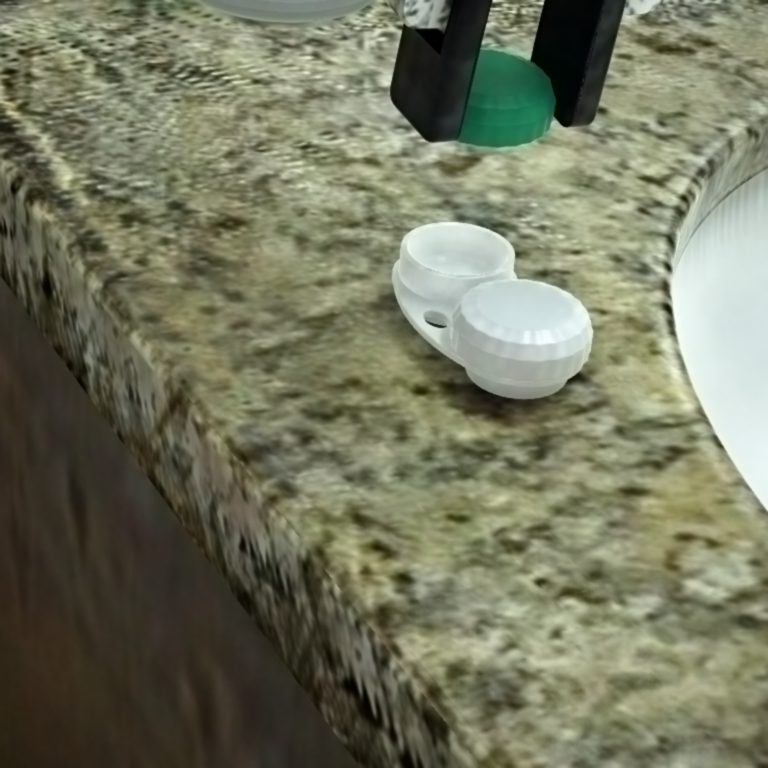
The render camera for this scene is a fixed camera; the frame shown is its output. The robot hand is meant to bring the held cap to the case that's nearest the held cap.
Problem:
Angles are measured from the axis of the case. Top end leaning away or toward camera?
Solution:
toward
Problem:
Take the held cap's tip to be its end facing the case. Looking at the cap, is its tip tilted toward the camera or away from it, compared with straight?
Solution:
away
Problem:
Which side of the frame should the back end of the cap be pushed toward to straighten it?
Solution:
Left
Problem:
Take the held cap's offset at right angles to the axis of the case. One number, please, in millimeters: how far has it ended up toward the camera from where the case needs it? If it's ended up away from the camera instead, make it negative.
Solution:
+4.2 mm
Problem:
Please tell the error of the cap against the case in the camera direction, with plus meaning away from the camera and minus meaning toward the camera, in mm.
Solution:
-4.2 mm
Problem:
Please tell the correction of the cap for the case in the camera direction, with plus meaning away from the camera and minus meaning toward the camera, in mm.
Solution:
+4.2 mm
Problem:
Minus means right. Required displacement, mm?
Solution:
1.9 mm
